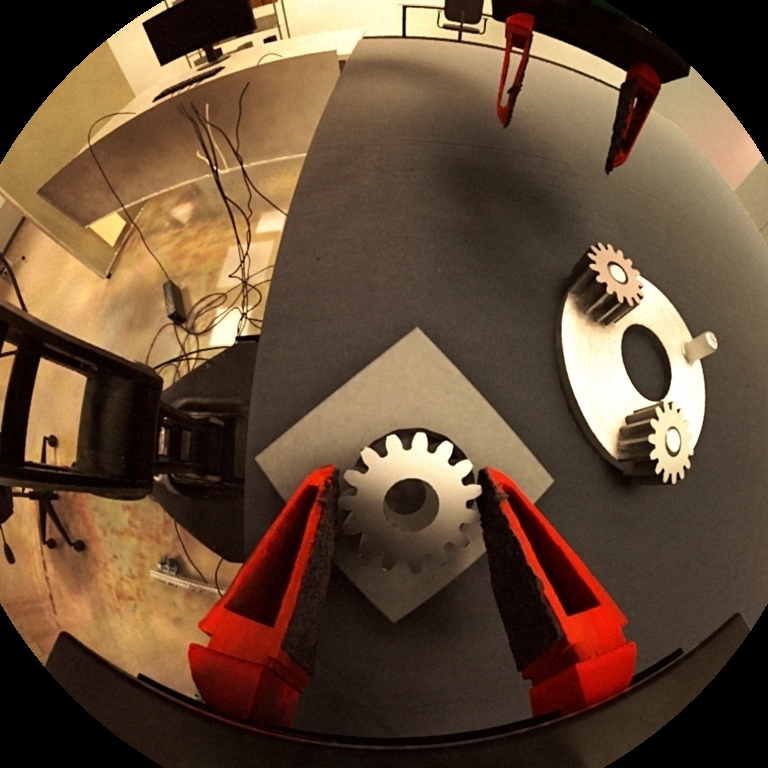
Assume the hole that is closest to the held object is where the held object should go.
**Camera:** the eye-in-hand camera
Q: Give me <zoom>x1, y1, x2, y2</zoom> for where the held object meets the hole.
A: <zoom>270, 400, 520, 650</zoom>
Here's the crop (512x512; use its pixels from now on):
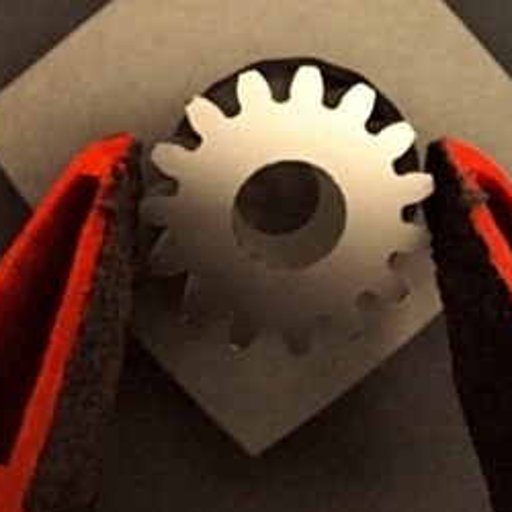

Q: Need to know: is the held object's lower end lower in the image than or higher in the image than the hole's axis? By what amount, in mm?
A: 1.4 mm lower

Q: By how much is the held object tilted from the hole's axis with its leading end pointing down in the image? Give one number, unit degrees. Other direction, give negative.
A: -2
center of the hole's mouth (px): (293, 184)
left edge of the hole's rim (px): (163, 184)
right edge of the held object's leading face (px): (393, 188)
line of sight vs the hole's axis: 6°
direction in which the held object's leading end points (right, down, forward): [0.00, 0.24, 0.97]
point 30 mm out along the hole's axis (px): (310, 201)
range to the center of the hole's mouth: 11.5 cm

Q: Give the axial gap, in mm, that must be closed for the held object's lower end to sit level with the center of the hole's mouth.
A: Hard to tell when looking along the axis: about 0 to 8 mm. A look from the side would help.
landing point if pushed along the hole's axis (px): (276, 192)
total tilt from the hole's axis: 2°
